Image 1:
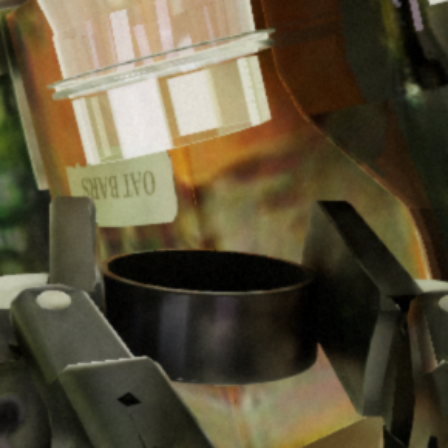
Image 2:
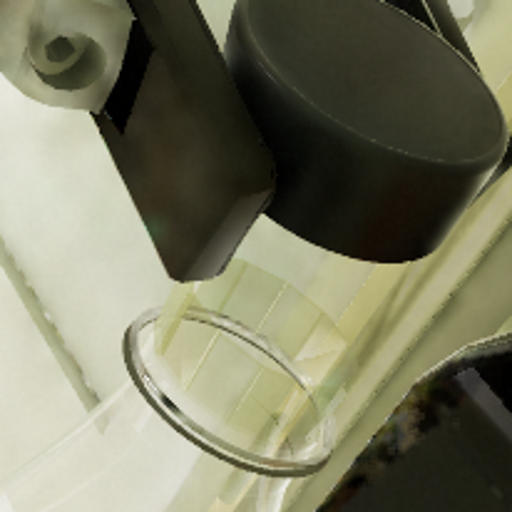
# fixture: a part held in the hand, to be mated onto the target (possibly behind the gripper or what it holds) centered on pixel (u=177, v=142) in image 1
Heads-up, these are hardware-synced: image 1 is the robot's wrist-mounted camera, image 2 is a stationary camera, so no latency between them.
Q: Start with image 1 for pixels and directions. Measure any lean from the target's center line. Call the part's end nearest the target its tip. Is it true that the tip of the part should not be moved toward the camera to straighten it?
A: Yes
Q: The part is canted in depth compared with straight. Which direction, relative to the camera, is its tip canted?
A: Toward the camera
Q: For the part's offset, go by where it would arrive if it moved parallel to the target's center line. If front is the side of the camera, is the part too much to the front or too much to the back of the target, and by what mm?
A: Too much to the front, 5.1 mm.
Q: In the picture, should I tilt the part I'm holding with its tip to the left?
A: Yes
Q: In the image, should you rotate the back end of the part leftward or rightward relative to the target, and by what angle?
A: Rightward, 14°
